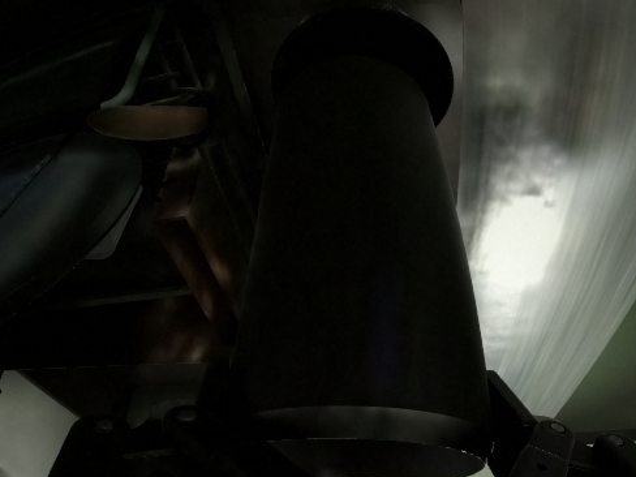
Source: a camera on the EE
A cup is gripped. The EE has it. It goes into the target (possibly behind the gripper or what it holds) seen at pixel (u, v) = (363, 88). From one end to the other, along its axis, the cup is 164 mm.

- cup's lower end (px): (353, 117)
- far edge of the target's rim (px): (370, 154)
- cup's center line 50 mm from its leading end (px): (357, 193)
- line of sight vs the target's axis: 30°
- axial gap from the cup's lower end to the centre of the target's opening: 9.5 mm
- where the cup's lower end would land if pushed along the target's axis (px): (352, 106)
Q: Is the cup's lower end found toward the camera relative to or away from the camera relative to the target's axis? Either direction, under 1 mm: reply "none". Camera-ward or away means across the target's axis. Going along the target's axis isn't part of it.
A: away
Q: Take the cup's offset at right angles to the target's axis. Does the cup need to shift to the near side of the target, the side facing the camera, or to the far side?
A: near
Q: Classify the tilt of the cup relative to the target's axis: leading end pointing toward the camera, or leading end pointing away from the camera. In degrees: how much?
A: toward, 5°
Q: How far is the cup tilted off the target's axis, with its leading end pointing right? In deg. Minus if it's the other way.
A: +1
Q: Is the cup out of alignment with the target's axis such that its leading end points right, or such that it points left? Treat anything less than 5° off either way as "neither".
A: neither
